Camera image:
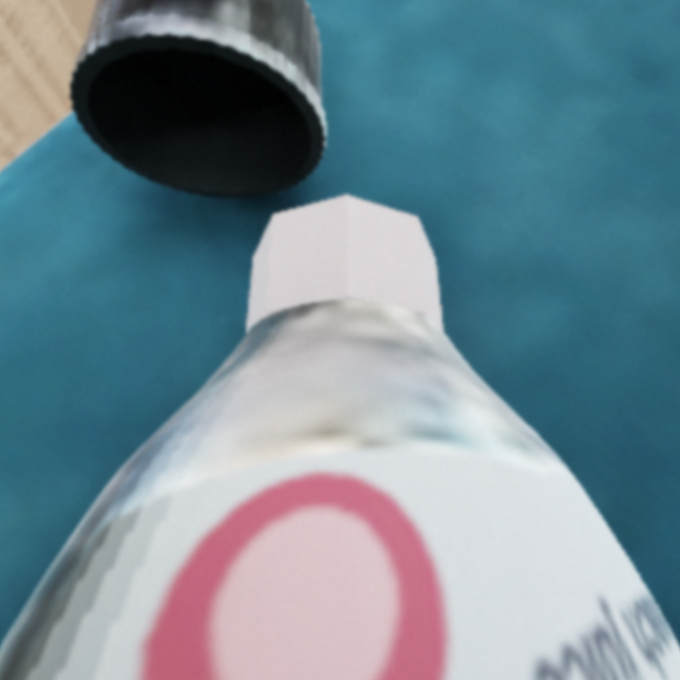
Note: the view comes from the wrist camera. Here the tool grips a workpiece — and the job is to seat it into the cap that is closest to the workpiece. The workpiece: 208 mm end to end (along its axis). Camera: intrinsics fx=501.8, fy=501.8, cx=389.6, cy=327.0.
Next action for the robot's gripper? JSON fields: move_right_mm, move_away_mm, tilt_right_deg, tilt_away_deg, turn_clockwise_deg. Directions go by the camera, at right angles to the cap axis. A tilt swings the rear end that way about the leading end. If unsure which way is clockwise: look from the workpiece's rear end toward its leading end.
{"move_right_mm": -20.7, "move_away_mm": -7.1, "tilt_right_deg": 1, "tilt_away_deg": 9, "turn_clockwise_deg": 0}
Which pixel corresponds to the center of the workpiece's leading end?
(346, 257)
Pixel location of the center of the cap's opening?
(207, 134)
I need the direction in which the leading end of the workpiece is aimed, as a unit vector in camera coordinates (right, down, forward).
[-0.05, -0.89, 0.46]
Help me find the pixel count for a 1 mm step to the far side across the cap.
4.7
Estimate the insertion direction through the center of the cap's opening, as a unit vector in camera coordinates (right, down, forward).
[-0.04, -0.95, 0.31]
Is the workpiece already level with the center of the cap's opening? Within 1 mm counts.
no
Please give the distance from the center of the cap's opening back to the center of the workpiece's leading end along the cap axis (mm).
14 mm
